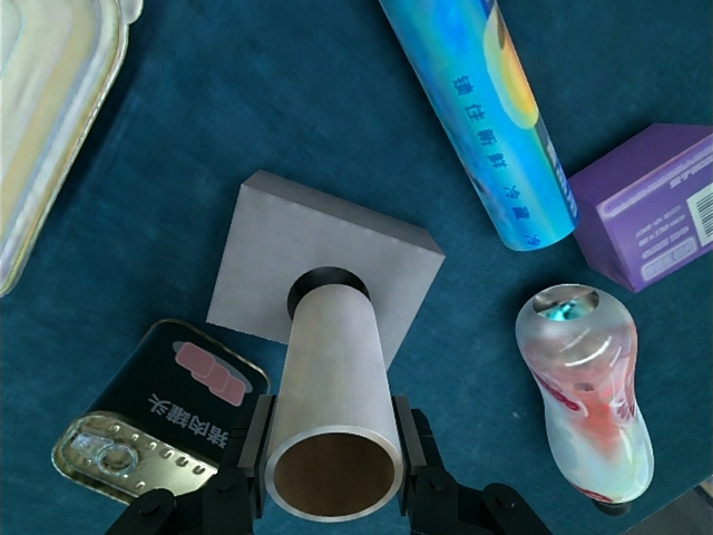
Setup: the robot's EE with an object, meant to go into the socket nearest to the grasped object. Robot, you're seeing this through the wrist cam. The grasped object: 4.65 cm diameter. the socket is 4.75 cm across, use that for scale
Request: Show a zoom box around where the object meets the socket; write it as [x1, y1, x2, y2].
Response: [130, 185, 480, 535]
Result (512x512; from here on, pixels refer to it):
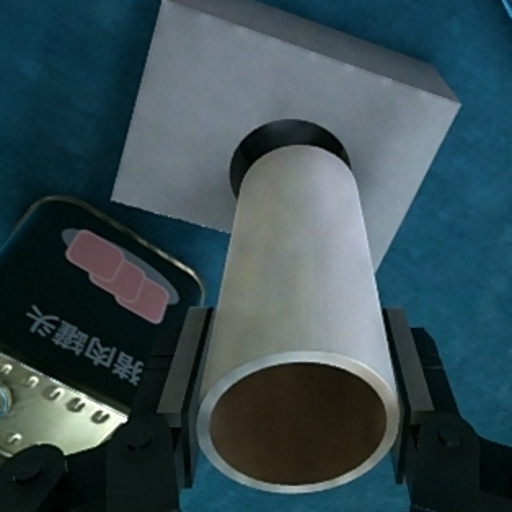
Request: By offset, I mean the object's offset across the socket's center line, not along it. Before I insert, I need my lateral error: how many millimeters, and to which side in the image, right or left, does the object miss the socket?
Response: 3.4 mm, right
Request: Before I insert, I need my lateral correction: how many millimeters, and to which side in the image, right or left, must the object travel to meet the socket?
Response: 3.4 mm, left
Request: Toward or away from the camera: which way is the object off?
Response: Away from the camera
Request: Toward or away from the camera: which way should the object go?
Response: Toward the camera
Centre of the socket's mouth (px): [290, 175]
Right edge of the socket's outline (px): [352, 176]
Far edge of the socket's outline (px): [289, 227]
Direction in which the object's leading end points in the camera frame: [-0.05, -0.40, 0.92]
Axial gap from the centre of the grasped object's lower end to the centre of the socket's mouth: 1.8 mm
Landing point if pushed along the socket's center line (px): [299, 196]
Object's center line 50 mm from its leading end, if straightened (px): [298, 286]
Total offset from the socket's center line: 9.9 mm
